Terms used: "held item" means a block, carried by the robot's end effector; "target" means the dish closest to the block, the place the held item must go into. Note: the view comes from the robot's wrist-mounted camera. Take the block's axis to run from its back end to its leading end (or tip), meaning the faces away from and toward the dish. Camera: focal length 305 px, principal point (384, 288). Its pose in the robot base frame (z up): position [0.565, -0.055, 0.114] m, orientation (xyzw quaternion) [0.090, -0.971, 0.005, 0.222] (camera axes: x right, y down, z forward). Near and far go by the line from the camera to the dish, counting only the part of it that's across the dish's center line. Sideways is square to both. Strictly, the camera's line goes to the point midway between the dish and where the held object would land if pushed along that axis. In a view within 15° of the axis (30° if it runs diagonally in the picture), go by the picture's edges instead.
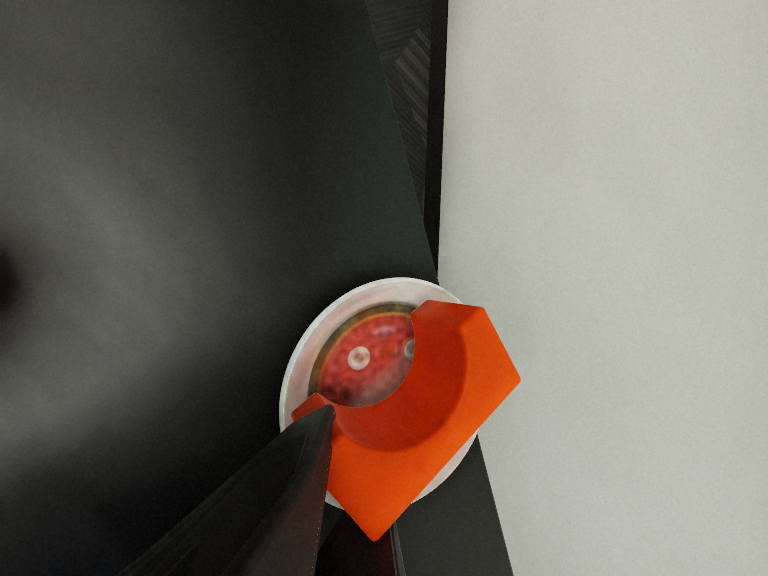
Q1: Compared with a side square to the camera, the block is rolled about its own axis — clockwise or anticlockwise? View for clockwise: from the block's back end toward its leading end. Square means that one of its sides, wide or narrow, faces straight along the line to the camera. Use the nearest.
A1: Clockwise
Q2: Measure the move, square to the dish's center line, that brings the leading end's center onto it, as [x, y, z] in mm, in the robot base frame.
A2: [-9.1, 5.4, 0.0]
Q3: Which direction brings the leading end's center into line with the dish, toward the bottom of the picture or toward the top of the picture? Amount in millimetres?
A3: Down, 1 mm
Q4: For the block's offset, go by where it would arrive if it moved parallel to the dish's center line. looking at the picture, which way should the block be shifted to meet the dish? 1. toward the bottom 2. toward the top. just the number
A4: 1
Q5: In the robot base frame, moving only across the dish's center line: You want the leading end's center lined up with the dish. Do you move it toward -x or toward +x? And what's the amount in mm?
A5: -x, 9 mm
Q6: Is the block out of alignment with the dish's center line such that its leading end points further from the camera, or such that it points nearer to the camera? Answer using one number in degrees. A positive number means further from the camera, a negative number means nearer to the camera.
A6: 0
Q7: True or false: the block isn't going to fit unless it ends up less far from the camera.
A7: False
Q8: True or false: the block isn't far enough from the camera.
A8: True
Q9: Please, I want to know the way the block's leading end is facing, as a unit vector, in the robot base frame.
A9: [-0.01, -0.01, -1.00]
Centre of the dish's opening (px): (402, 394)
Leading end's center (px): (386, 381)
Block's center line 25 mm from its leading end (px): (424, 410)
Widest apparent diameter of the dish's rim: 234 px
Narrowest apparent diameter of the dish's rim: 189 px
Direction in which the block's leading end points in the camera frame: [-0.42, -0.04, 0.91]
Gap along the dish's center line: 3 mm
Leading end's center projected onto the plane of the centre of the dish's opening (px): (382, 379)
